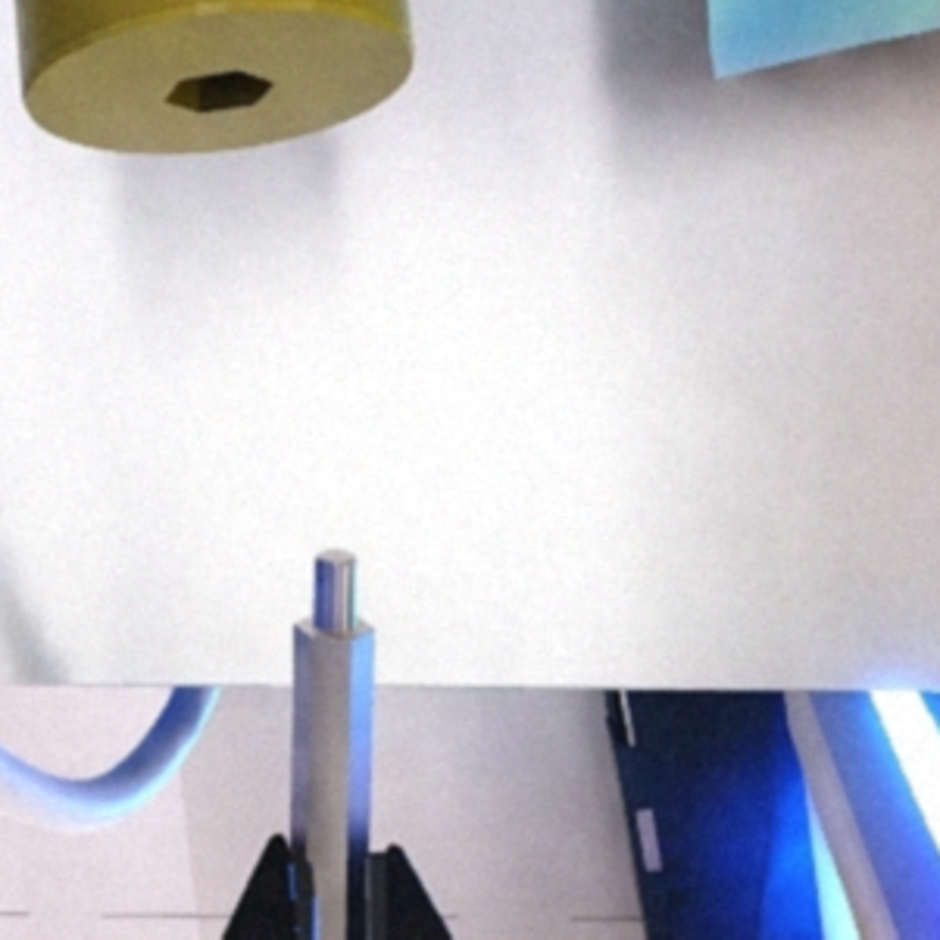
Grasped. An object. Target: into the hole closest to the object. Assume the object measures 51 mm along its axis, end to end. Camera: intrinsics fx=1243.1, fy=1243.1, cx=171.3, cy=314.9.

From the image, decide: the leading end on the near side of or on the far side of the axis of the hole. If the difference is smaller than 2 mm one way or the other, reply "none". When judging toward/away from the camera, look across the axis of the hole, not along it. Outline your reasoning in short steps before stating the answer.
Leading end at (335, 554), hole at (218, 92)
Gap along the axis ≈ 34.3 mm
Pushed straight in, it lands at (279, 81)
Its miss has a component of 3.8 px to the near side
Scale that way ≈ 4.76 px/mm
Offset = 3.8 / 4.76 = 0.8 mm
Answer: none
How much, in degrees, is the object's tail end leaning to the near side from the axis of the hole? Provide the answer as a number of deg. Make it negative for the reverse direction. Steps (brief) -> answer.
If it were straight, the object would be seen about 91° from end-on
It's seen about 107° from end-on
Its tail end leans 107 - 91 = 16° to the far side, so its leading end points to the near side
Answer: -16
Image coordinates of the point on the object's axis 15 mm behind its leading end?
(331, 763)
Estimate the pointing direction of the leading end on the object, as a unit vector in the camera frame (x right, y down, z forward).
[0.01, -0.99, -0.11]
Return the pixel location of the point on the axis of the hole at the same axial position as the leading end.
(270, 560)
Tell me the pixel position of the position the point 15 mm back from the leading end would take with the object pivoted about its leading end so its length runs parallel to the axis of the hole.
(363, 783)
